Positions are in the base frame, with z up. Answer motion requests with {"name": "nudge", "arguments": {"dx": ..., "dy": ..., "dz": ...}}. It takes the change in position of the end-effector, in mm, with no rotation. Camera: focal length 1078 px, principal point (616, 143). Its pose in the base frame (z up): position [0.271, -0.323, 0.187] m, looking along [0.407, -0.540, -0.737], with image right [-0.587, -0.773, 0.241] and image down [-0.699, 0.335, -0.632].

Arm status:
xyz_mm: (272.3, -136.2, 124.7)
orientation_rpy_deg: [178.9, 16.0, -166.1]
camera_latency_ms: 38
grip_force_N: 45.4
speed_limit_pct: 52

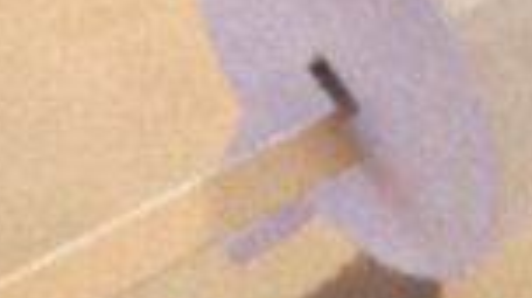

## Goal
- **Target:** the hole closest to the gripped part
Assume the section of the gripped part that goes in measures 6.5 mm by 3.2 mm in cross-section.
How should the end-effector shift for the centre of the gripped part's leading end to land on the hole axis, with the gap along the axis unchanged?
{"name": "nudge", "arguments": {"dx": 2.6, "dy": 0.6, "dz": 4.8}}
